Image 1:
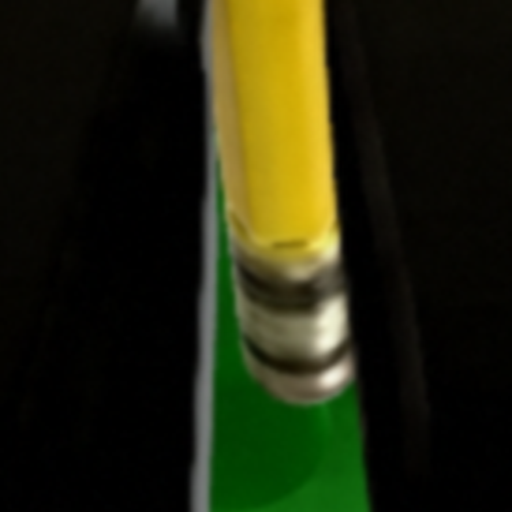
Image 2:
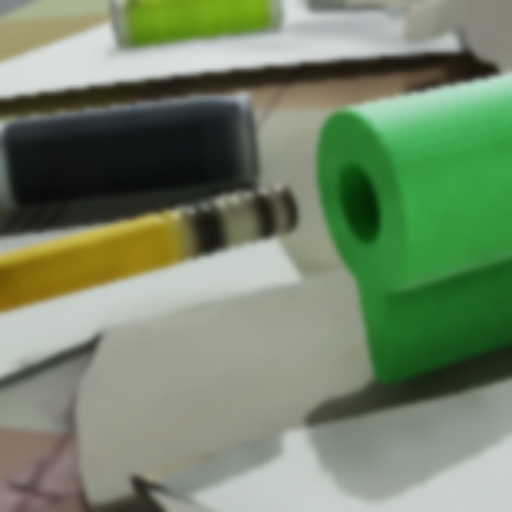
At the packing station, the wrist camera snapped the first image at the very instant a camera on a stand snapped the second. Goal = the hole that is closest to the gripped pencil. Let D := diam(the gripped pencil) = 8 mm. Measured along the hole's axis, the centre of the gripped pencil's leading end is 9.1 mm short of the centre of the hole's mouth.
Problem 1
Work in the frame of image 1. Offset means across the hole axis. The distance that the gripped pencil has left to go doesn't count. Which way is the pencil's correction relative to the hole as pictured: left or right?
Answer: Left

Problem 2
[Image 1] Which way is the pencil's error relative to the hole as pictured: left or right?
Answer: Right

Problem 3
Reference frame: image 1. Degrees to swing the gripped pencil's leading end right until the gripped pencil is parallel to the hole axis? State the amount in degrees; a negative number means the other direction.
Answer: 0

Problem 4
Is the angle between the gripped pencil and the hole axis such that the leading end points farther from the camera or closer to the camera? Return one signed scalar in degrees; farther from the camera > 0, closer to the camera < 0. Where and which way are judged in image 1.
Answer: -1

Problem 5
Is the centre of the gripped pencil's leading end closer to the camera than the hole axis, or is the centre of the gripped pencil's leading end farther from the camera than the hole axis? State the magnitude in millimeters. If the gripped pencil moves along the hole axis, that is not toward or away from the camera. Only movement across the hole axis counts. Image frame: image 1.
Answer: 0.5 mm closer
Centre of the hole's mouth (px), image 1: (238, 427)
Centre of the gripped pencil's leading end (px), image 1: (303, 356)
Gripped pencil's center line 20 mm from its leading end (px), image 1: (287, 185)
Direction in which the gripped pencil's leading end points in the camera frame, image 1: [0.06, 0.65, 0.76]
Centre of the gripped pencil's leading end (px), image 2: (287, 206)
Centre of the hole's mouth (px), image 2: (358, 203)
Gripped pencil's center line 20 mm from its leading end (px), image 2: (159, 241)
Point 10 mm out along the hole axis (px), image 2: (297, 218)
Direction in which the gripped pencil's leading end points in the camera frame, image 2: [0.92, -0.25, 0.31]
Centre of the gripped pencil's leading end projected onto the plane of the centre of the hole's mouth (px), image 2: (343, 192)
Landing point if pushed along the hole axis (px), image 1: (310, 425)
